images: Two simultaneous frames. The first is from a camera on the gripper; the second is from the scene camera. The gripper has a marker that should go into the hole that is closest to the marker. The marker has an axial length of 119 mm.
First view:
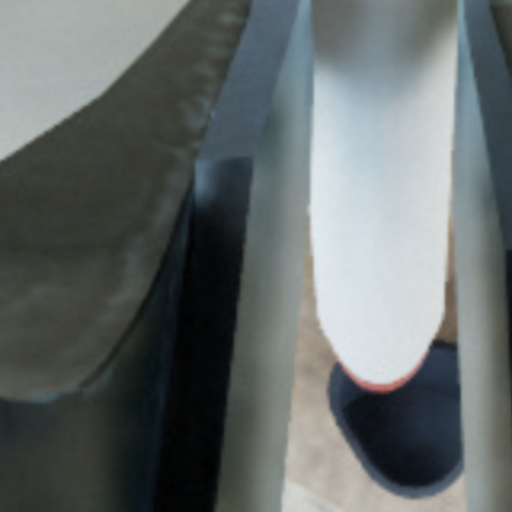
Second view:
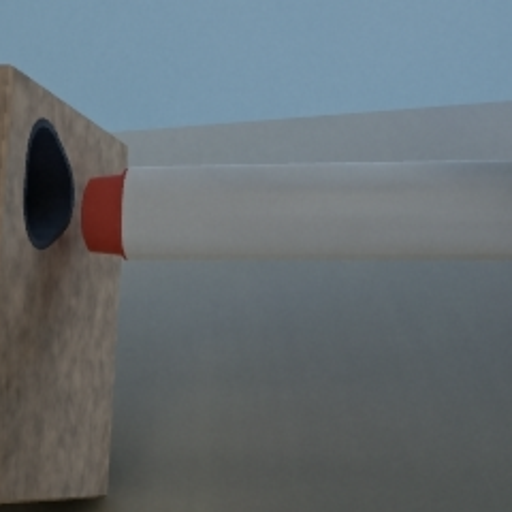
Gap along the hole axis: 3.9 mm
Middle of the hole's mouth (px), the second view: (48, 186)

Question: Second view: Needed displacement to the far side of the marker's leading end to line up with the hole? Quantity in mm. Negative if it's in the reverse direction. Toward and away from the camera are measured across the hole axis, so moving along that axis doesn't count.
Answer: -4.9

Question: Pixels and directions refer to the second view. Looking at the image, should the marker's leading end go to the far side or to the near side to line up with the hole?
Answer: Near side
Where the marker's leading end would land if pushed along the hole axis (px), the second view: (62, 216)
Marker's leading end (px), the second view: (90, 216)
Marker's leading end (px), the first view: (381, 344)

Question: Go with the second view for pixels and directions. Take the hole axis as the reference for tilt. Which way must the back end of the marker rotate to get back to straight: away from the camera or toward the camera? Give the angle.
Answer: Toward the camera, 3°
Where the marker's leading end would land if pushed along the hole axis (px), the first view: (379, 359)
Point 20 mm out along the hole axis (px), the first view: (426, 331)
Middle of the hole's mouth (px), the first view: (413, 409)
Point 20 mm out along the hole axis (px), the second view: (194, 185)

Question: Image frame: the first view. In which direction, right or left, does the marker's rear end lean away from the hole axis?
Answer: Left

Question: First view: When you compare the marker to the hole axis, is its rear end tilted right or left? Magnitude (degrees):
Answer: 3 degrees left
